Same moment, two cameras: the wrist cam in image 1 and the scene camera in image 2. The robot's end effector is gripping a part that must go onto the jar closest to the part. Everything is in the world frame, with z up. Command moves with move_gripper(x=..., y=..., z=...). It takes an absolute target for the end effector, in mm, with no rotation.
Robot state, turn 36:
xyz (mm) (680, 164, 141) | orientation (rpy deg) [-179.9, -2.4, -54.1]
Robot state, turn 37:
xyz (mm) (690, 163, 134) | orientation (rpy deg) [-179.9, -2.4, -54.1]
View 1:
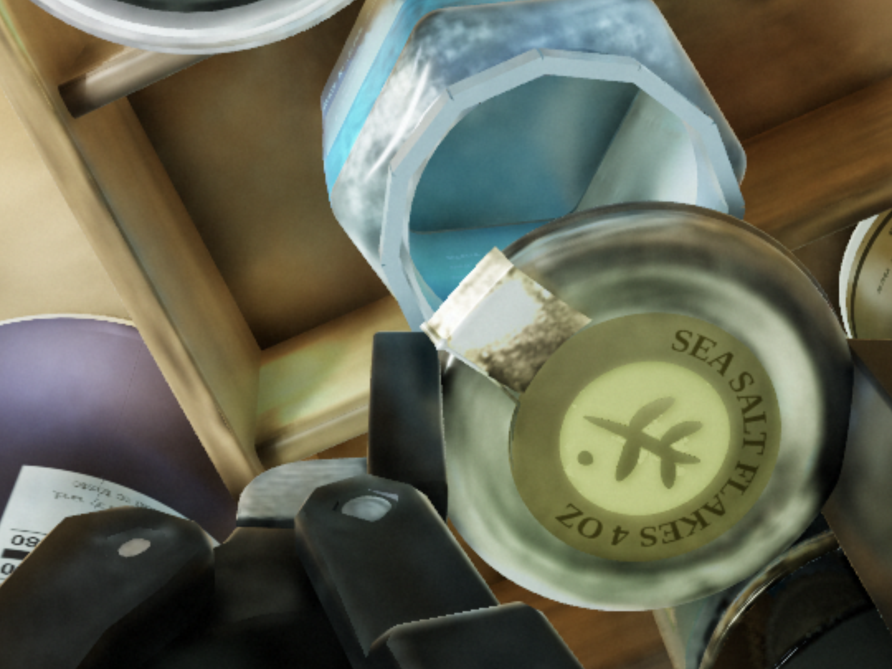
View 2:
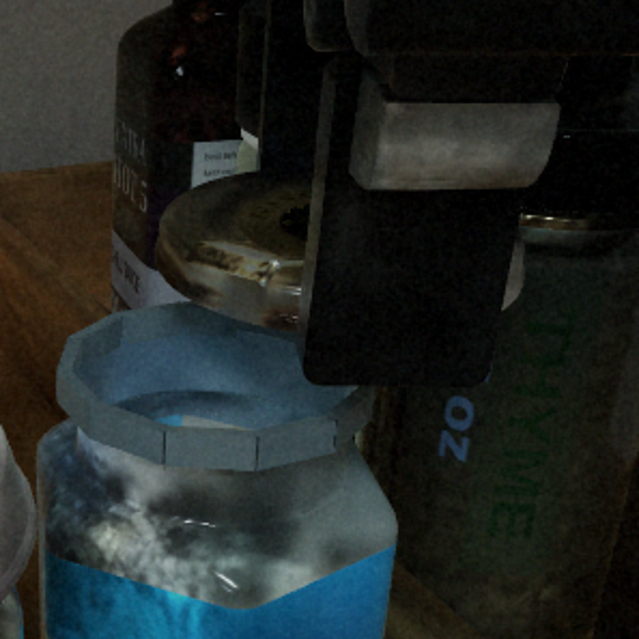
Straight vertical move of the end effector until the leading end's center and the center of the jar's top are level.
move_gripper(x=690, y=163, z=122)
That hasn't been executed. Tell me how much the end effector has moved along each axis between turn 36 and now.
(10, -1, -7)
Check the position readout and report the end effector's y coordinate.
163
